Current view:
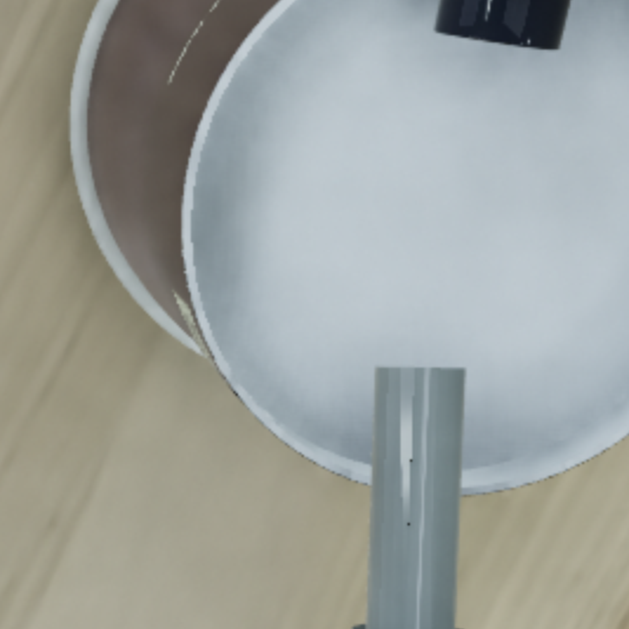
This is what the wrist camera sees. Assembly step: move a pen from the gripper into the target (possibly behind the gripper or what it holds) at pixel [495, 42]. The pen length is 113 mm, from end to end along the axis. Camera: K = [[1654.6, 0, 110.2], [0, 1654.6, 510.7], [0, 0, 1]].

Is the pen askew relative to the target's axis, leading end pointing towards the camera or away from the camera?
Away
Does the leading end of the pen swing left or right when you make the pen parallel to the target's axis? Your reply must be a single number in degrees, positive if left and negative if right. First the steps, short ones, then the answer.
Leading end at [420, 367]
20 mm back along its center line: [412, 566]
If it were straight, that would be at [381, 554]
The difference has a component of 32.8 px right
At about 9.93 px/mm, that's 32.8 / 9.93 = 3.3 mm
Its back end leans asin(3.3 / 20) = 9° that way, so its leading end points left
Answer: -9
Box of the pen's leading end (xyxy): [374, 366, 465, 368]
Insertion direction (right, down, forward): [0.14, -0.94, -0.31]
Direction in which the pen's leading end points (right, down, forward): [0.02, -1.00, -0.09]
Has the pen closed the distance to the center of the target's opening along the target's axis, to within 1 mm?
No
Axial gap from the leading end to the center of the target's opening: 31.6 mm
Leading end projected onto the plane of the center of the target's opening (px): [487, 42]
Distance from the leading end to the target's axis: 7.8 mm
